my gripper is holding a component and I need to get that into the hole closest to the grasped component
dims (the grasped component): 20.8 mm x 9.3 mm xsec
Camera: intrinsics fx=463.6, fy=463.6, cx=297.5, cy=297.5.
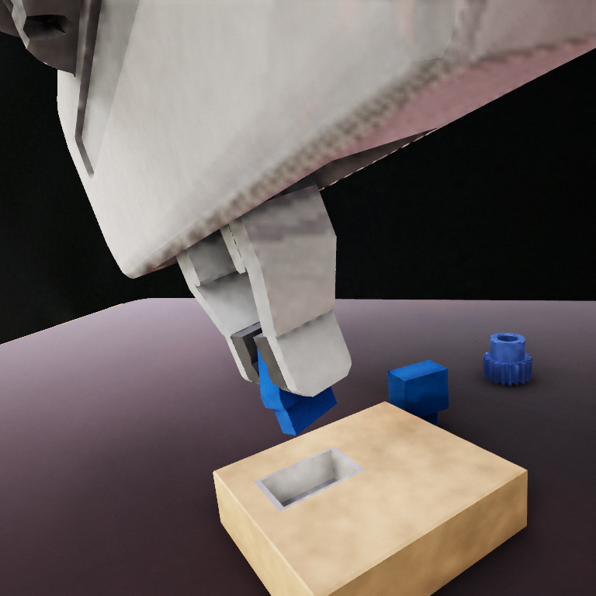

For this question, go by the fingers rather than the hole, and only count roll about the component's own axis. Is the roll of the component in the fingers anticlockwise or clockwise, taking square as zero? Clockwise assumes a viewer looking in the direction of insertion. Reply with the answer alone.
anticlockwise
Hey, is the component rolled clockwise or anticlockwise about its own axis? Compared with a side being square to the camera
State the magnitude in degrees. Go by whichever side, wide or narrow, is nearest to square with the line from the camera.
anticlockwise, 35.5°
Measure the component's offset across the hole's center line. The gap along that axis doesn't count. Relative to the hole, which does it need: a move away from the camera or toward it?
toward
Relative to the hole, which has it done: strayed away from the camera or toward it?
away
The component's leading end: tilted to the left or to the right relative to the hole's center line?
right
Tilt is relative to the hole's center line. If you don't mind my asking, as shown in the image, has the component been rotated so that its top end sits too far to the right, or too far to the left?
Its top end sits 15.2° too far to the left.
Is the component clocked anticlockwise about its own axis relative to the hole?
yes
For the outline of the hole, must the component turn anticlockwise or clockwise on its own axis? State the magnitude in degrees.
clockwise, 12.2°
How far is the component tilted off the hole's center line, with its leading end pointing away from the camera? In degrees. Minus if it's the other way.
-5.1
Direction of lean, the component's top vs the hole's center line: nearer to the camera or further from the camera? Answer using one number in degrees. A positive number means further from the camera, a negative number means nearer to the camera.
5.1
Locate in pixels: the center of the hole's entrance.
(309, 475)
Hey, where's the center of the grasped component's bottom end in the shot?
(310, 418)
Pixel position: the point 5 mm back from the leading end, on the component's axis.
(304, 402)
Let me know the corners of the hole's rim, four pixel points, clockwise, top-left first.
(259, 481), (331, 449), (359, 470), (283, 507)
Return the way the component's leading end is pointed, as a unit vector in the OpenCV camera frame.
[0.36, 0.92, 0.13]
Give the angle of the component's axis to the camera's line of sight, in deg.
68.3°
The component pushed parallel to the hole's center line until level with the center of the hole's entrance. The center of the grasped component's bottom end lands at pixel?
(316, 471)
